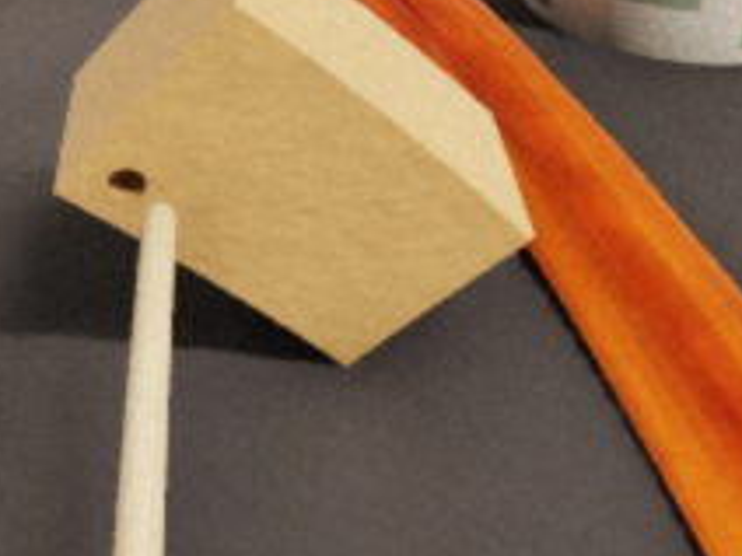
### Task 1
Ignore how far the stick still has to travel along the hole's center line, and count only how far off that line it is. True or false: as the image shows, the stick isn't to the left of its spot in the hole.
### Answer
True
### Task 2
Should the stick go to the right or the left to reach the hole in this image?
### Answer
The left
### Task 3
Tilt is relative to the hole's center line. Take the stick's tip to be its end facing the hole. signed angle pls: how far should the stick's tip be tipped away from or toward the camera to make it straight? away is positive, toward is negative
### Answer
+2°
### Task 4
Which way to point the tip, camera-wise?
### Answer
Away from the camera.
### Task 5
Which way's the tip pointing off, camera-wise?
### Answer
Toward the camera.
